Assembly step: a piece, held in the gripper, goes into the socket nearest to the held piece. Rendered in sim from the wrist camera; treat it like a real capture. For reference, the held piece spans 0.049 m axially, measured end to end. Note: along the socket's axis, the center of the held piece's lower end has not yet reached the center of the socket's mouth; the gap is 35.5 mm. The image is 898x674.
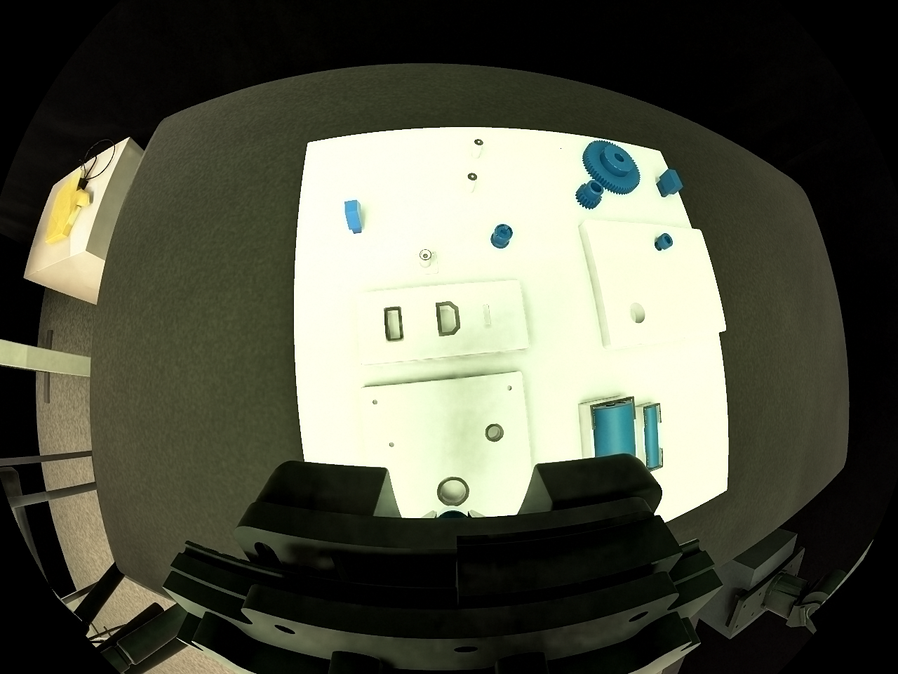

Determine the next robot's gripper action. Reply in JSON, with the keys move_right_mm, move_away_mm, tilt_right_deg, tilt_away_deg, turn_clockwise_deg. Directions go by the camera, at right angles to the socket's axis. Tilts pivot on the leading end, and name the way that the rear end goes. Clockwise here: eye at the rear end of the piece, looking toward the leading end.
{"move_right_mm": 5.1, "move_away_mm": -4.3, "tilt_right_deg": 0, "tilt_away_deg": 18, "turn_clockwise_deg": 0}
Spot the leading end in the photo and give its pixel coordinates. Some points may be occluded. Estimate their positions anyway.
[451, 518]
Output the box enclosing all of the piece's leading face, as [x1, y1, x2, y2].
[437, 505, 465, 532]
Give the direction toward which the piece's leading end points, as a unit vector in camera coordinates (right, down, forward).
[-0.01, 0.46, 0.89]
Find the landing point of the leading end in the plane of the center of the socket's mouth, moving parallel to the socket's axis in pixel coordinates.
[447, 499]
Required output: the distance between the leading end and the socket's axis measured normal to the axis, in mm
7 mm
